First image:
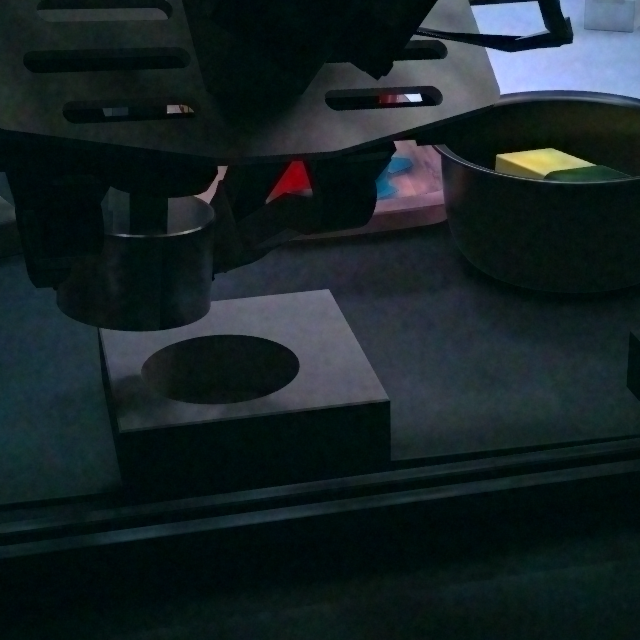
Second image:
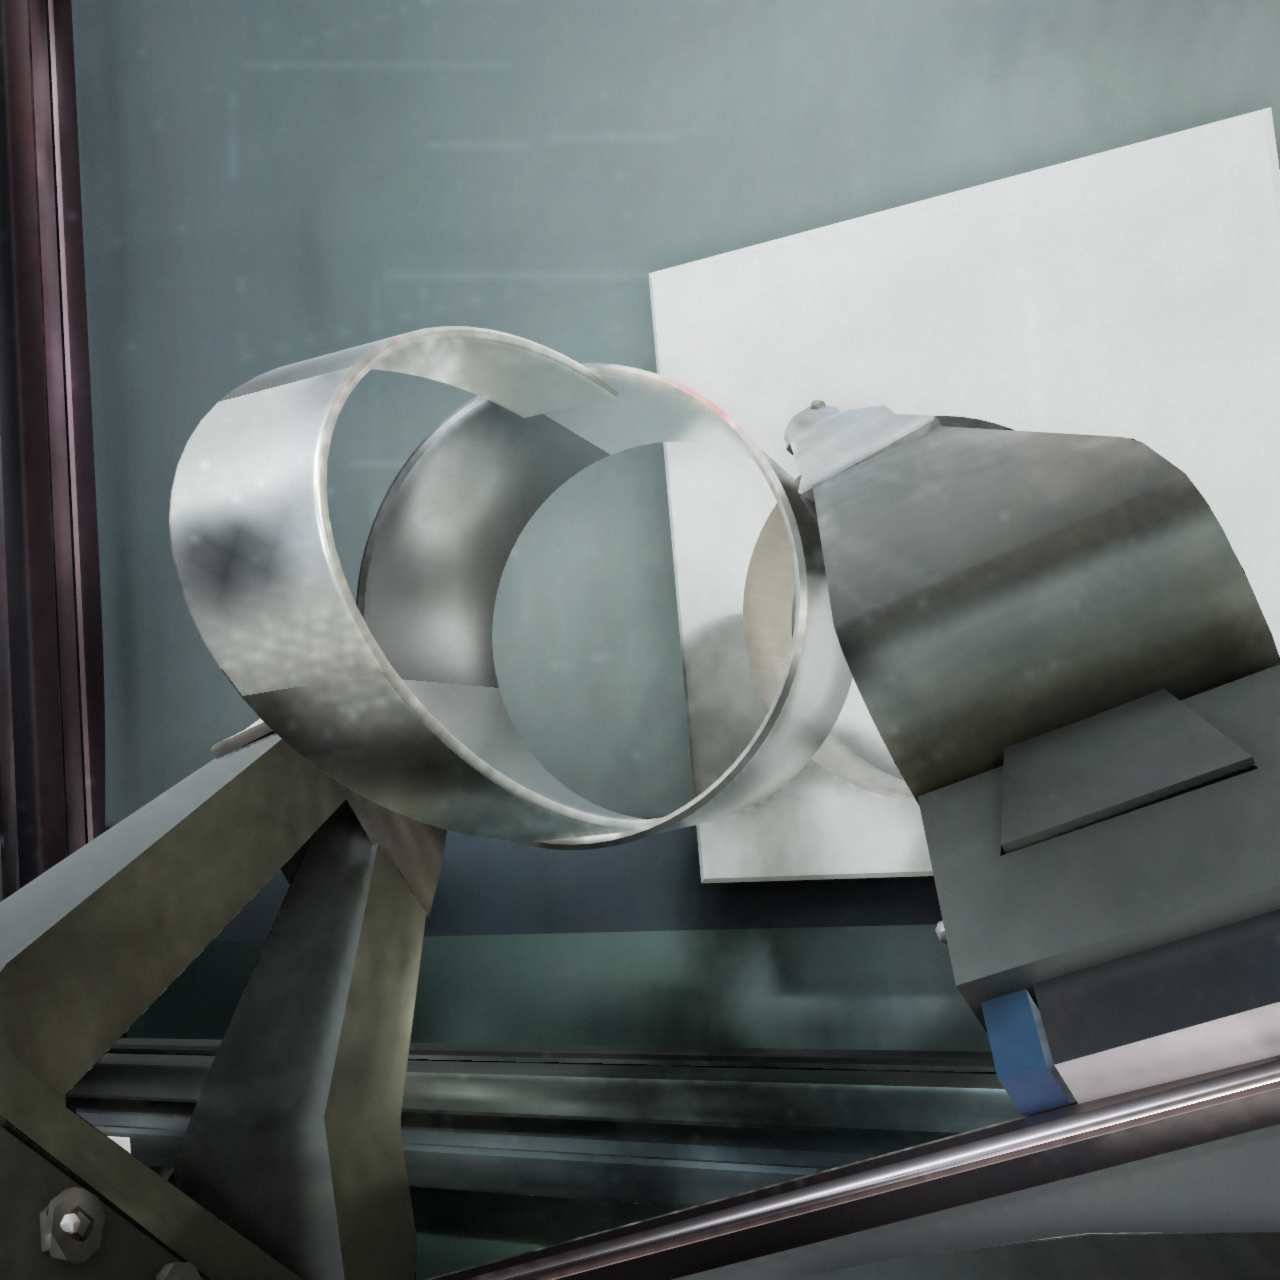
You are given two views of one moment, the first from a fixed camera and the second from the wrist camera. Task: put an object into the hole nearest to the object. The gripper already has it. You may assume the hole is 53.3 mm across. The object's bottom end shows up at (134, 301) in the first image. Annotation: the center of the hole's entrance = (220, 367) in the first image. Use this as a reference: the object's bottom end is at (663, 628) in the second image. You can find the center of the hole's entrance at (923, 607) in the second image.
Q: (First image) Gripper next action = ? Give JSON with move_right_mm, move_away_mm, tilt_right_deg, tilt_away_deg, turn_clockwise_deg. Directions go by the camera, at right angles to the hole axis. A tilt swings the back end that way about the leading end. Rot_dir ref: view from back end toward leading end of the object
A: {"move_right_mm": 26.9, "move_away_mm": 3.9, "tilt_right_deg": -6, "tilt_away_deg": -2, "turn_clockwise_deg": 0}
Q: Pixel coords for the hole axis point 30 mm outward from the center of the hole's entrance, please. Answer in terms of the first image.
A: (215, 285)
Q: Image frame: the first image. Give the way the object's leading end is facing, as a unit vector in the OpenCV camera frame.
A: [-0.07, 0.92, 0.37]
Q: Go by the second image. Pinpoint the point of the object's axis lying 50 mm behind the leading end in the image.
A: (482, 581)
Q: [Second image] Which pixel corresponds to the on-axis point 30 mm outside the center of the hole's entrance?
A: (866, 589)
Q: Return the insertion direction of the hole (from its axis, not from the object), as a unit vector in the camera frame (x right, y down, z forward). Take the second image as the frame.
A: [0.43, 0.05, 0.90]
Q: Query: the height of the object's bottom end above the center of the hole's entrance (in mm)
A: 27.9 mm
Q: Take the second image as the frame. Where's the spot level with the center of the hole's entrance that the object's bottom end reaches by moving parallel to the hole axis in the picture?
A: (741, 639)
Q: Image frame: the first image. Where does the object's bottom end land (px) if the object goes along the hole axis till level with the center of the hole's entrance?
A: (140, 378)
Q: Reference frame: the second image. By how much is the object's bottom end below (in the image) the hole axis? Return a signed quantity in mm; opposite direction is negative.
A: 9.4
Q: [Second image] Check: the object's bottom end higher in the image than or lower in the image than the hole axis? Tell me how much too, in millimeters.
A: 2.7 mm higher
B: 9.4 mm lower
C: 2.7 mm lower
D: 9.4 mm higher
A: B
